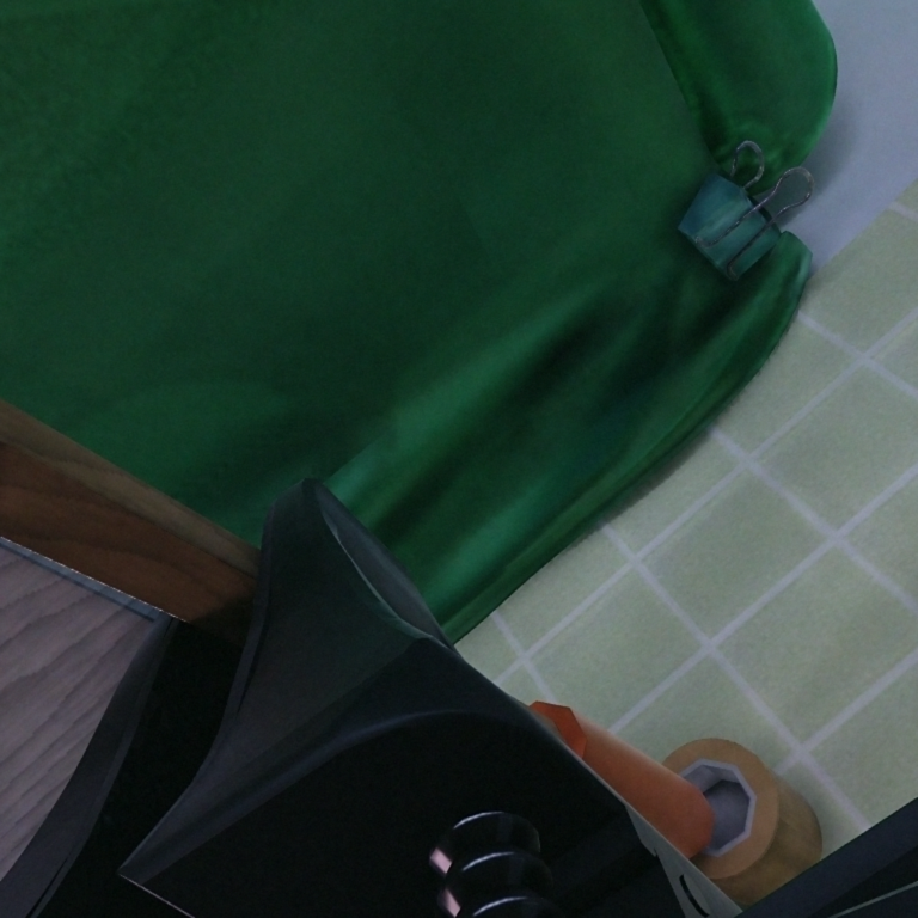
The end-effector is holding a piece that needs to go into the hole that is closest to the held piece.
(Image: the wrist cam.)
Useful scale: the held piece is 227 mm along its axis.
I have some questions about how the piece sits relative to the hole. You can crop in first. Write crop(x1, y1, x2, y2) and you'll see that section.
crop(560, 658, 820, 918)
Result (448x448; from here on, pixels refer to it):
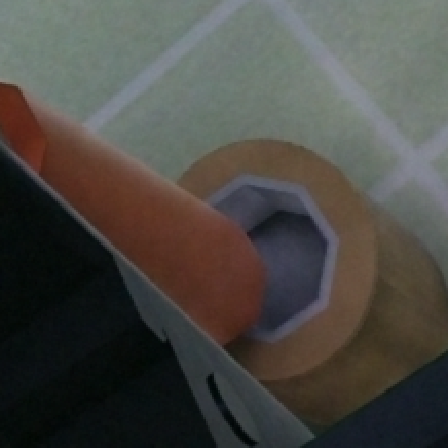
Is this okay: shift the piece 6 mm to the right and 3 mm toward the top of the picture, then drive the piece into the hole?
Not yet. Swing the piece's tail end 3° to the left and 4° toward the top of the picture, pivoting on its leading end. Then make that move, and slide it straight in.
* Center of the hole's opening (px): (257, 256)
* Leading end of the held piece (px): (205, 280)
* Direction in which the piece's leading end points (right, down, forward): [0.49, 0.44, 0.75]
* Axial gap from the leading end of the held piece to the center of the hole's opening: 4 mm
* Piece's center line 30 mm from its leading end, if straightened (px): (110, 223)
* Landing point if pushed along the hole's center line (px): (216, 287)
